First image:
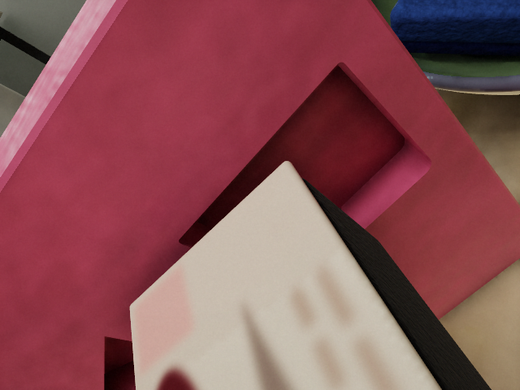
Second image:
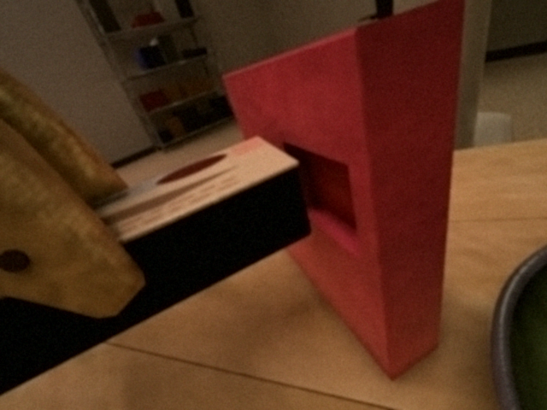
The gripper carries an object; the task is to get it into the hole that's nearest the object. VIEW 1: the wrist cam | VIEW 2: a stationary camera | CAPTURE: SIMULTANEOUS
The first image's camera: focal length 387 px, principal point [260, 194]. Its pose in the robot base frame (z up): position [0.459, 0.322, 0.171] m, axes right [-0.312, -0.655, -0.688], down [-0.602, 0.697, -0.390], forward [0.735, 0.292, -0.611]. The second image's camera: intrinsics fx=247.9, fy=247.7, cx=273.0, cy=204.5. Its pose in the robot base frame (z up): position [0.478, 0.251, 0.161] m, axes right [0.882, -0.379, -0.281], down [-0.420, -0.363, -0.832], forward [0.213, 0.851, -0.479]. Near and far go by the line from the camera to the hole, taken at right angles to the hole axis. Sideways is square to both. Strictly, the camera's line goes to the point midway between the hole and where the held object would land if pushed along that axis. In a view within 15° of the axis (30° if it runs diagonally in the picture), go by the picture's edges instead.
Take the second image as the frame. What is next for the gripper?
Turn the object 4.3 deg anticlockwise, as seen from its tail end. Move the object 12.9 mm toward the bottom of the picture and 14.3 mm toward the viewer. Then push it straight in.

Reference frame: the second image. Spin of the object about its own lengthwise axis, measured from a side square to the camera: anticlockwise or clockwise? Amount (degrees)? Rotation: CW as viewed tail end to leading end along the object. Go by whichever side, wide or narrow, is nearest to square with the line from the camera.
30.1 deg clockwise
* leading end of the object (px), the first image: [261, 267]
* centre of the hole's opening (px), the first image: [315, 200]
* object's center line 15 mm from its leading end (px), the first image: [283, 322]
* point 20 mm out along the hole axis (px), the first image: [355, 260]
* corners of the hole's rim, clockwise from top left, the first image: [341, 60], [436, 163], [298, 289], [176, 242]
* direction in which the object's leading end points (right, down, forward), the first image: [-0.31, -0.61, 0.73]
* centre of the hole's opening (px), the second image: [318, 195]
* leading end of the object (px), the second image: [284, 181]
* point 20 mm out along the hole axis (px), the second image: [280, 214]
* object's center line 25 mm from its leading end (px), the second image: [239, 202]
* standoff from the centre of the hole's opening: 7.4 mm
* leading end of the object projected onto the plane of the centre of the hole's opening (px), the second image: [297, 176]
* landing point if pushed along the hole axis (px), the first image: [251, 245]
